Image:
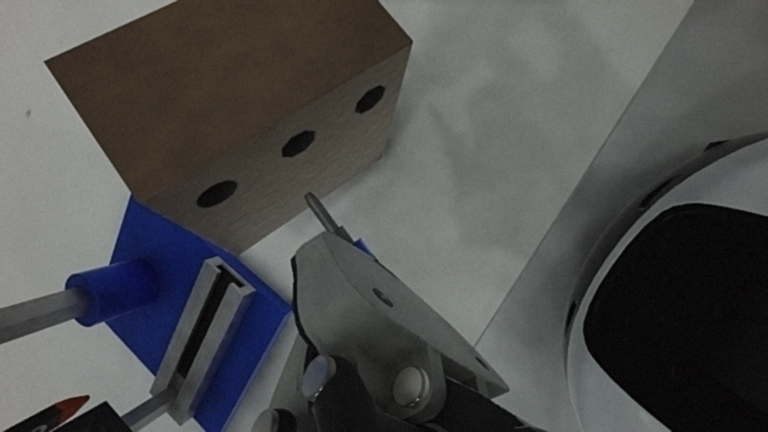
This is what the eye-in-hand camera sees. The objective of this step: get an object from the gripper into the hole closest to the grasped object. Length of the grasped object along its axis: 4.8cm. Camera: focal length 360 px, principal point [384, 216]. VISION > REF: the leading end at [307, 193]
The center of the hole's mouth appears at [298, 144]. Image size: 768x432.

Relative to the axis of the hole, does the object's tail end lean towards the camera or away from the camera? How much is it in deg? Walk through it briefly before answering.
Leading end at [307, 193]
10 mm back along its center line: [325, 218]
If it were straight, that would be at [325, 217]
The difference has a component of 1.2 px away from the camera
At about 0.71 px/mm, that's 1.2 / 0.71 = 1.7 mm
Its tail end leans asin(1.7 / 10) = 10° that way, so its leading end points towards the camera
=> 10 degrees away
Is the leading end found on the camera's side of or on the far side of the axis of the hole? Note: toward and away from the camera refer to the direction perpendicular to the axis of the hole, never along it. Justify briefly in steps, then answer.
Leading end at [307, 193], hole at [298, 144]
Gap along the axis ≈ 14.3 mm
Pushed straight in, it lands at [282, 160]
Its miss has a component of 3.8 px away from the camera
Scale that way ≈ 1.3 px/mm
Offset = 3.8 / 1.3 = 2.9 mm
=> Far side
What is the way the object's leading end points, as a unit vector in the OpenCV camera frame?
[-0.59, -0.81, -0.03]
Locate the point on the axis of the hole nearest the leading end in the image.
[324, 177]
